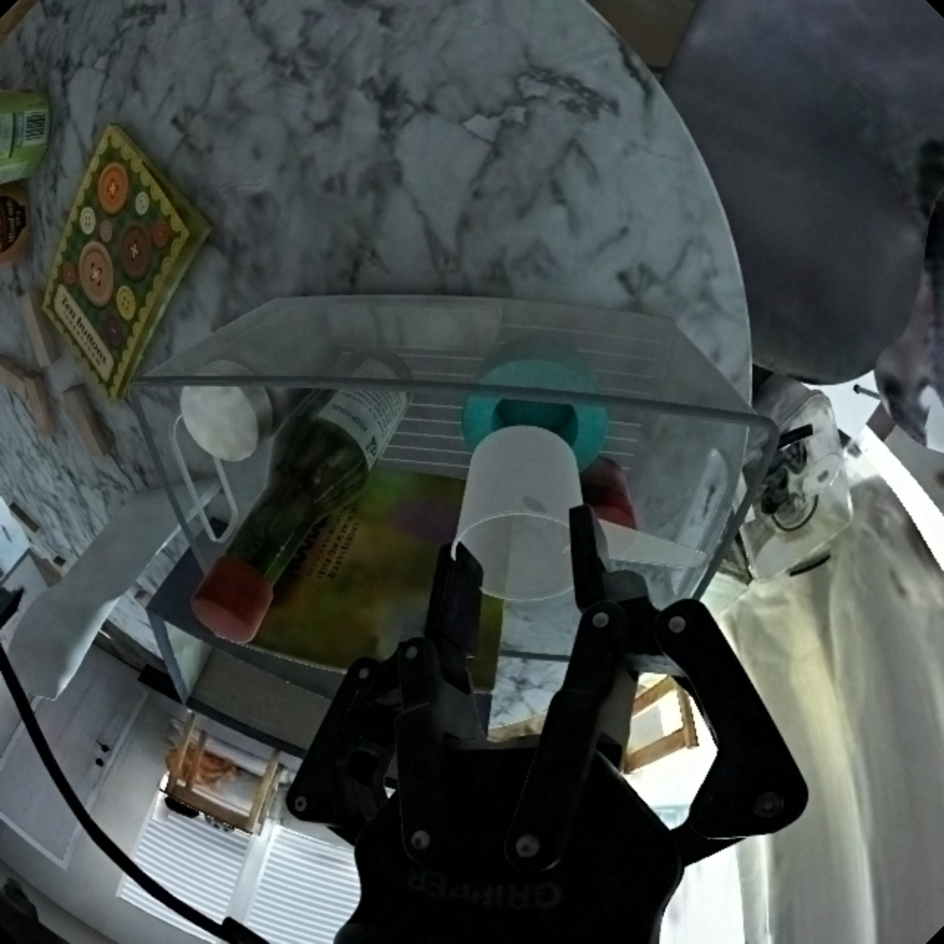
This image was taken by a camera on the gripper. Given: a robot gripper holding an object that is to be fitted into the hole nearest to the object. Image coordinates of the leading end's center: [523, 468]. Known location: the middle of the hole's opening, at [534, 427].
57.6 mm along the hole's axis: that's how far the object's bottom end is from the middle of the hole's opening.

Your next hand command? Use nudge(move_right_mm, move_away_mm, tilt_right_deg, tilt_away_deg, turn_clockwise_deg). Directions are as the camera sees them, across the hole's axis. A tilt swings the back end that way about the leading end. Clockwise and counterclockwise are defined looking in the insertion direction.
nudge(3.8, 13.3, -2, -4, 0)
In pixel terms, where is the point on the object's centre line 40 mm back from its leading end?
[521, 542]
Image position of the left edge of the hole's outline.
[490, 424]
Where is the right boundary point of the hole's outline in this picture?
[578, 430]
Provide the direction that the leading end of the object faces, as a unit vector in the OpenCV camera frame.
[0.11, -0.64, 0.76]
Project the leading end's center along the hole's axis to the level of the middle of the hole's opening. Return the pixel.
[528, 404]
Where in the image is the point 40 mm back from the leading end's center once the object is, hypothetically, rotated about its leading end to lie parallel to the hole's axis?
[518, 535]
